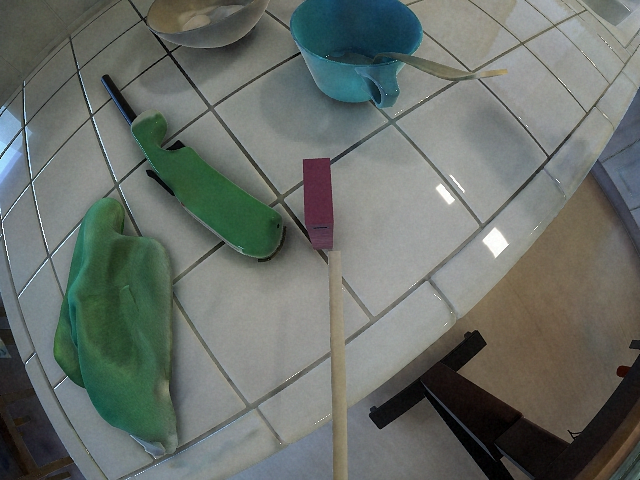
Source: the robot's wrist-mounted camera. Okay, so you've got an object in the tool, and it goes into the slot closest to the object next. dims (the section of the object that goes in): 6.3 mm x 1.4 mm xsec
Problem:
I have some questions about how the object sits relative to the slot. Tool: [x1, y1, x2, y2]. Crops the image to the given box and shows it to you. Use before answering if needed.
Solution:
[290, 220, 390, 320]
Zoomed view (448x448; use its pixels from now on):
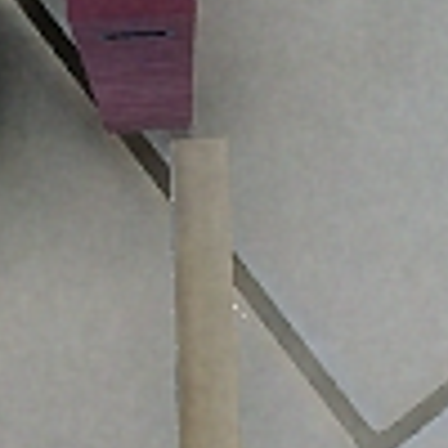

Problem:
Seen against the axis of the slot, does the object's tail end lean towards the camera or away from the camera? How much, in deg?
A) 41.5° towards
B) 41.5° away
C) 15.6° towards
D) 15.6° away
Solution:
C

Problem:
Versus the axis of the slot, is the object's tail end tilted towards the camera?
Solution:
Yes

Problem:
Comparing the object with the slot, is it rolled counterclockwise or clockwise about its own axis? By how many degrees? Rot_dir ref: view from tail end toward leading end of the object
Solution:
Hard to tell from this view: somewhere between 24.0° clockwise and 13.0° counterclockwise. A closer look or another angle would help.
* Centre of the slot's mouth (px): (135, 35)
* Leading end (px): (197, 141)
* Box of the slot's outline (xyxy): [103, 31, 167, 38]
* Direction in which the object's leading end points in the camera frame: [-0.02, -0.90, 0.44]
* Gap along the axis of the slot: 12.2 mm
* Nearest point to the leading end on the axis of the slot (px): (140, 143)
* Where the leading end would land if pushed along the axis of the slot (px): (191, 33)
